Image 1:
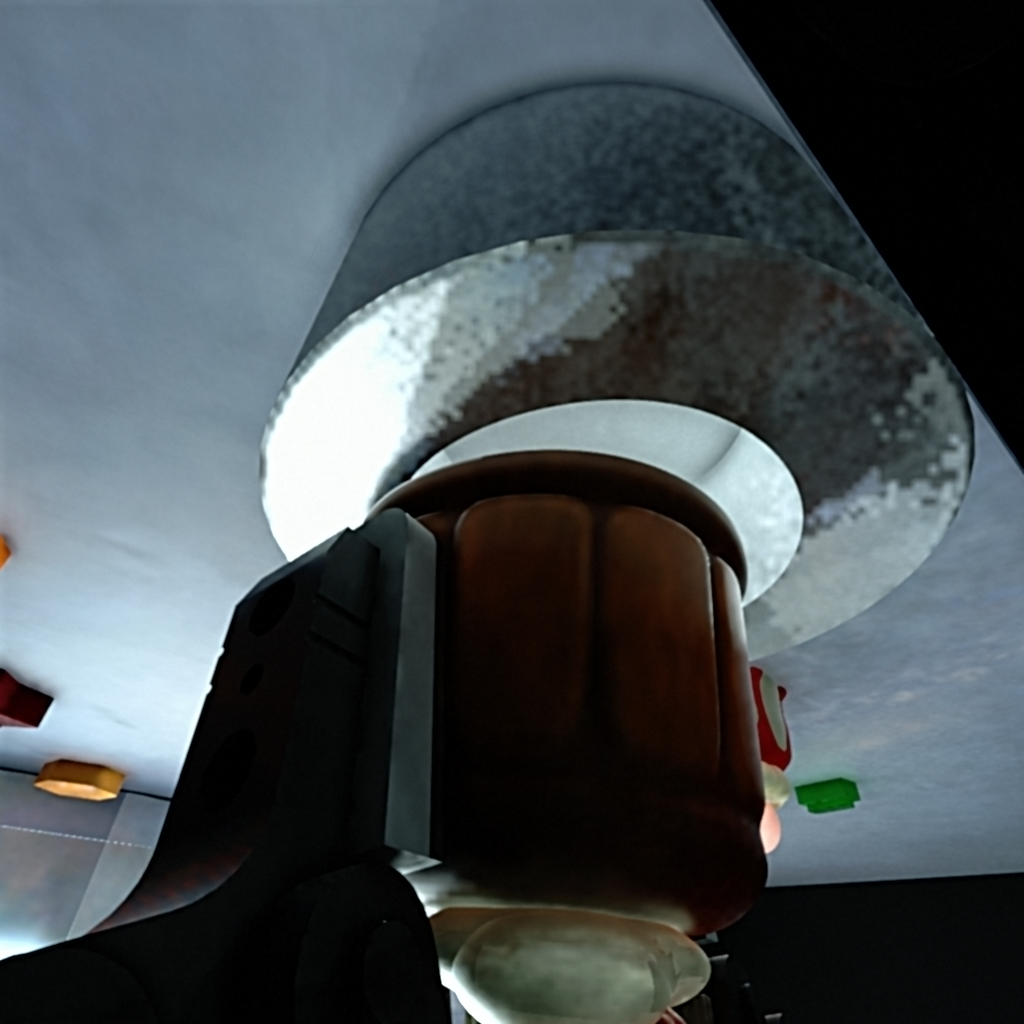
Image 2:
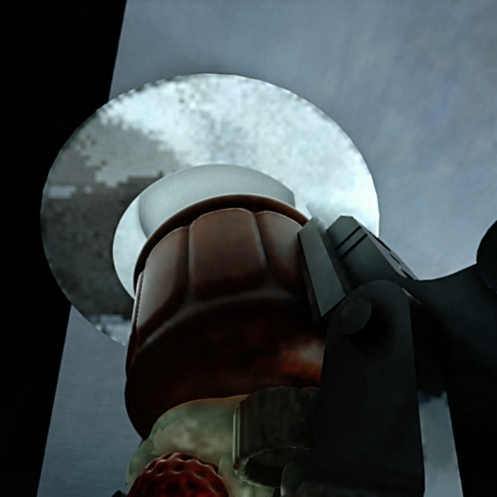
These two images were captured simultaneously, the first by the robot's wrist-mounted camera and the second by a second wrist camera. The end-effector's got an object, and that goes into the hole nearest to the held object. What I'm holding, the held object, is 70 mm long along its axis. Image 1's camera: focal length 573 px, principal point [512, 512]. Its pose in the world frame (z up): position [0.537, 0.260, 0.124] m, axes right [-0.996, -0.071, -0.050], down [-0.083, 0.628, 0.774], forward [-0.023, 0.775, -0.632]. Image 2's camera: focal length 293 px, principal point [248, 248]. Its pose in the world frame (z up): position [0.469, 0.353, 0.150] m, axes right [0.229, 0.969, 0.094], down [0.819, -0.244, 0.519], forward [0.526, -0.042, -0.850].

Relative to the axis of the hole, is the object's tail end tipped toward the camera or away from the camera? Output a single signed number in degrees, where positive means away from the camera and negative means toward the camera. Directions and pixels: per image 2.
0.8

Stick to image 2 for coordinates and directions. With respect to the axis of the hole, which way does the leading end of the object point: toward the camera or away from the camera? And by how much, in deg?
Toward, 0.8°

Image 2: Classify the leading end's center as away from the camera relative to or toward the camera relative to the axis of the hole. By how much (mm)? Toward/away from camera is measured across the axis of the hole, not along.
Away, 6.0 mm

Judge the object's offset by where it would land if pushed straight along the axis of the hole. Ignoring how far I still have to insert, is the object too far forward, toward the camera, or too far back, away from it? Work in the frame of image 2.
It's too far back.

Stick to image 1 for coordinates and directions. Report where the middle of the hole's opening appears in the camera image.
[592, 556]

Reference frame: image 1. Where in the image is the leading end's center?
[548, 575]

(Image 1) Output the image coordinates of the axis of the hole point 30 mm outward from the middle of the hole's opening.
[600, 740]

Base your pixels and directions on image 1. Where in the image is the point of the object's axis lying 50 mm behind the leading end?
[533, 944]

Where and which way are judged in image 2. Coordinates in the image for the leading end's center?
[235, 279]

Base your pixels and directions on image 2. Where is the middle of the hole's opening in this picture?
[219, 262]

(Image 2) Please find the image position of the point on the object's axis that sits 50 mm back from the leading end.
[259, 439]

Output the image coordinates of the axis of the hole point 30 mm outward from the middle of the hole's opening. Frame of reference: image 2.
[221, 331]

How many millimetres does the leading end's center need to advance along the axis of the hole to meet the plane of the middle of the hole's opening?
2.2 mm

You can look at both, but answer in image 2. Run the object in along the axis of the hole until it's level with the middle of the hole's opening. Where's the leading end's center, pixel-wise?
[235, 275]

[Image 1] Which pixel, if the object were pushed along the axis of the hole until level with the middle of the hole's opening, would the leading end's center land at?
[548, 564]

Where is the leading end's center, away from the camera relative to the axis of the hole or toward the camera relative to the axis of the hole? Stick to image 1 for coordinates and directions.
Away
